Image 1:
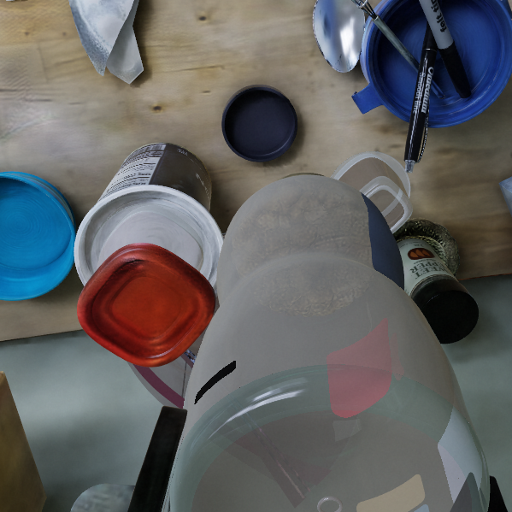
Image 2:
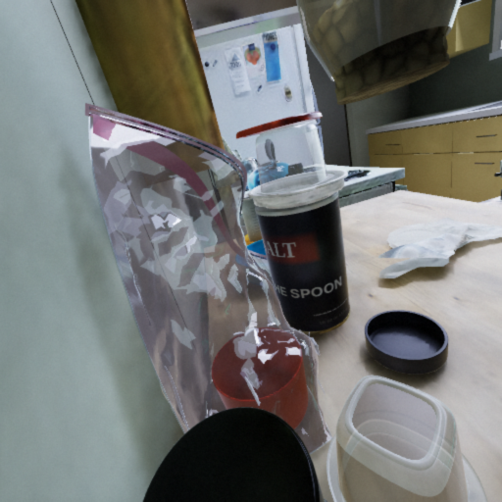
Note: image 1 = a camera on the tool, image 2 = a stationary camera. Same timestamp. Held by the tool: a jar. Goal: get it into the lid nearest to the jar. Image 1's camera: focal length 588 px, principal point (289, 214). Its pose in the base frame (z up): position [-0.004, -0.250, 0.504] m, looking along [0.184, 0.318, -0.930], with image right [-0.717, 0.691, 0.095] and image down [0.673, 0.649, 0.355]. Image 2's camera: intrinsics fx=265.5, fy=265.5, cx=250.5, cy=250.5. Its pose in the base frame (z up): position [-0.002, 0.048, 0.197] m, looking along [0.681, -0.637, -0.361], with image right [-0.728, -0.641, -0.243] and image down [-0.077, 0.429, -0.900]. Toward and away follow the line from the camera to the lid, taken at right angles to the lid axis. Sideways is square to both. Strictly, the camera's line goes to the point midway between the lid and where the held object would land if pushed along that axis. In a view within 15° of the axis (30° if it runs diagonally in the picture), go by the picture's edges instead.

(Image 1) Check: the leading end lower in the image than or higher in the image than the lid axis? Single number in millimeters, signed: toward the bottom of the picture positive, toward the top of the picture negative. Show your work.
Leading end at (304, 221), lid at (259, 125)
Gap along the axis ≈ 194.8 mm
Pushed straight in, it lands at (277, 138)
Its miss has a component of 13.2 px toward the bottom of the picture
Scale that way ≈ 1.16 px/mm
Offset = 13.2 / 1.16 = 11.4 mm
Answer: 11.4

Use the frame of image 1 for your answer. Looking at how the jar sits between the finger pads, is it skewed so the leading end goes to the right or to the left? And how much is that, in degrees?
Left, 1°

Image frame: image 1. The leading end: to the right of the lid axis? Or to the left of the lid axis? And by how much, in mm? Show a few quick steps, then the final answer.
Leading end at (304, 221), lid at (259, 125)
Gap along the axis ≈ 194.8 mm
Pushed straight in, it lands at (277, 138)
Its miss has a component of 17.5 px to the right
Scale that way ≈ 1.18 px/mm
Offset = 17.5 / 1.18 = 14.8 mm
Answer: Right, 14.8 mm

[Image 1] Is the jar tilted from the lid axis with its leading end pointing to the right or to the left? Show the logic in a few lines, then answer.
Leading end at (304, 221)
50 mm back along its center line: (307, 263)
If it were straight, that would be at (317, 261)
The difference has a component of 9.4 px to the left
At about 2.13 px/mm, that's 9.4 / 2.13 = 4.4 mm
Its back end leans asin(4.4 / 50) = 5° that way, so its leading end points to the right
Answer: Right

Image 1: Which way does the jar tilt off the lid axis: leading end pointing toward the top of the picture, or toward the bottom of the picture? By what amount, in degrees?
Up, 1°

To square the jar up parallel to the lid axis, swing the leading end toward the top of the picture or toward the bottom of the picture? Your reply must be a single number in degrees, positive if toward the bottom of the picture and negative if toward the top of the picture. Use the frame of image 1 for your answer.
1

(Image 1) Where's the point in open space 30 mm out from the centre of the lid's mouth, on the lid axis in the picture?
(261, 133)

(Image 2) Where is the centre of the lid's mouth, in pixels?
(403, 332)

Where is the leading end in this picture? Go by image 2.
(388, 86)

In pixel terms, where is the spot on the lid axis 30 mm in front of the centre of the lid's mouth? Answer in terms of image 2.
(402, 304)

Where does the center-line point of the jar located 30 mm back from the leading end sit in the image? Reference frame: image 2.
(381, 26)

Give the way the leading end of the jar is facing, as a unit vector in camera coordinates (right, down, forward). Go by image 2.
[0.27, 0.92, 0.28]

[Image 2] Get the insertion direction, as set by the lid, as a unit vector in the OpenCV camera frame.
[0.24, 0.90, 0.36]

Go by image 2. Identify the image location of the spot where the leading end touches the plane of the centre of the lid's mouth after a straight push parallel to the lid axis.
(401, 346)

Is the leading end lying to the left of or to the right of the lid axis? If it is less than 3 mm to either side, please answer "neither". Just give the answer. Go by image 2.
neither

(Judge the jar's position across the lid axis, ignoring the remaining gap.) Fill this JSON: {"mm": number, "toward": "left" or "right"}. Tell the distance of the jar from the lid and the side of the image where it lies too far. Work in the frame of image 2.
{"mm": 2.3, "toward": "left"}
